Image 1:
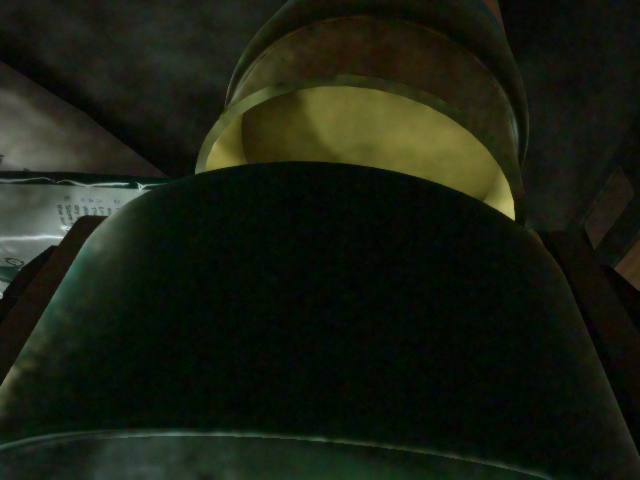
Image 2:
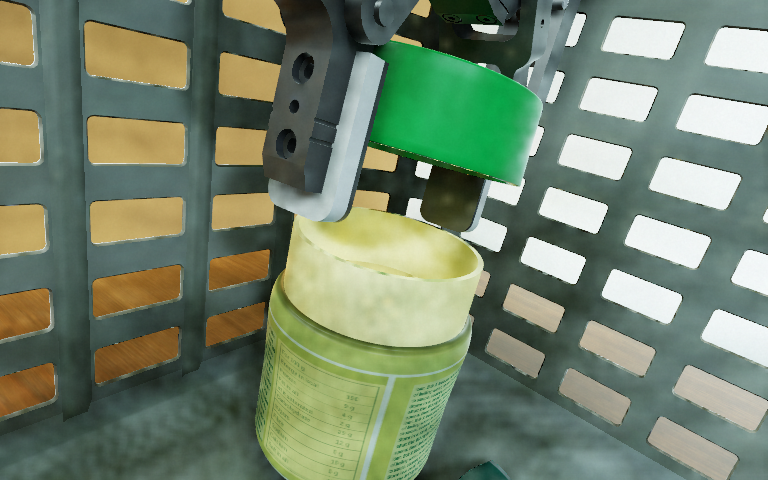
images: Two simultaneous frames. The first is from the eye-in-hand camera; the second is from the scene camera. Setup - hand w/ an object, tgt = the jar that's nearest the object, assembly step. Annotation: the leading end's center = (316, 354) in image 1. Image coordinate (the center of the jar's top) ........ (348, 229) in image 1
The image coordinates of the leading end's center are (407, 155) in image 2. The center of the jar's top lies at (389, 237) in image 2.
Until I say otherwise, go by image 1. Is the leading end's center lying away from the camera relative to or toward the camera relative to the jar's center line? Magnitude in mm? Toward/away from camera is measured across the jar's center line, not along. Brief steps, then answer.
Image 1: leading end at (316, 354), jar at (348, 229)
Image 2: leading end at (407, 155), jar at (389, 237)
Let g be the gap along the axis, d the offset away from image 1's camera, and s the offset to the right in image 1
s ≈ -0.4 mm
In image 1 it looks 19.1 mm out along the axis: 0.73 g + 0.68 d = 19.1
In image 2 it looks 25.3 mm out along the axis: 0.95 g - 0.2 d + 0.24 s = 25.3
Solving: g = 26.6 mm, d = -0.5 mm
Final answer: Toward, 0.5 mm
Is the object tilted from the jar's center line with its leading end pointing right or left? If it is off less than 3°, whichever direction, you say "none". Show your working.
Leading end at (316, 354)
10 mm back along its center line: (311, 423)
If it were straight, that would be at (300, 423)
The difference has a component of 11.0 px right
At about 7.59 px/mm, that's 11.0 / 7.59 = 1.4 mm
Its back end leans asin(1.4 / 10) = 8° that way, so its leading end points left
Final answer: Left
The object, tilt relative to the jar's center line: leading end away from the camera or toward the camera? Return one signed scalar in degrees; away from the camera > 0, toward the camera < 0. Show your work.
If it were straight, the object would be seen about 65° from end-on
It's seen about 61° from end-on
Its back end leans 65 - 61 = 4° toward the camera, so its leading end points away from the camera
Final answer: 4
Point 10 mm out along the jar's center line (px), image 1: (338, 270)
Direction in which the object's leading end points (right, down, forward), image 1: [0.06, -0.71, 0.70]
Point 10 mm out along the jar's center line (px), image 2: (396, 208)
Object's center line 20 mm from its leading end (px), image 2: (426, 89)
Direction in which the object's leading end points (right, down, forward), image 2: [-0.27, 0.95, 0.17]
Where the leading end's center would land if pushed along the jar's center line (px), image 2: (387, 237)
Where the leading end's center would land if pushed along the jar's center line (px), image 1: (346, 227)
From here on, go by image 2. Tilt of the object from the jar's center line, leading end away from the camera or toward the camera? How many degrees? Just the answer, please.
Toward, 9°
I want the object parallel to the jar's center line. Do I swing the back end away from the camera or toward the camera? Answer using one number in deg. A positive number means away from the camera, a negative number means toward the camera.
-9
